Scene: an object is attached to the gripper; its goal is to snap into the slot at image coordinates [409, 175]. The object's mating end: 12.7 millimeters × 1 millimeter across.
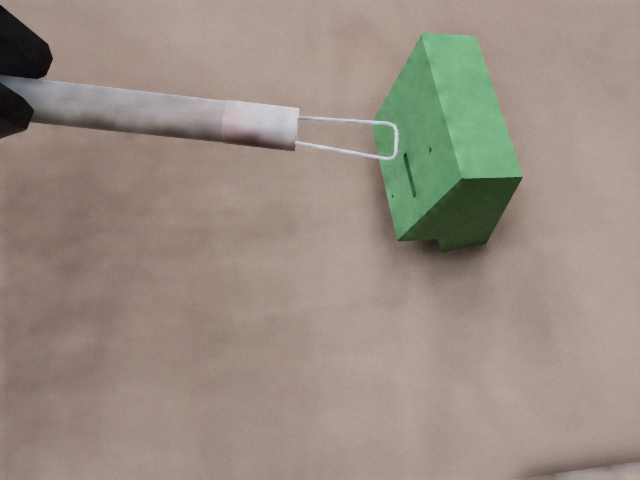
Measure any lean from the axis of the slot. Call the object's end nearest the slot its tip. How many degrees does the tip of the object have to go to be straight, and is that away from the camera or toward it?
15°, away from the camera
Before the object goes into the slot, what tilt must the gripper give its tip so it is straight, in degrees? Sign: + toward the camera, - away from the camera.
-15°
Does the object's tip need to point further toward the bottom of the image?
No
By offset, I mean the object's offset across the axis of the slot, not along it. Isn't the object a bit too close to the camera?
No
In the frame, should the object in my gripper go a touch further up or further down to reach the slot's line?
down
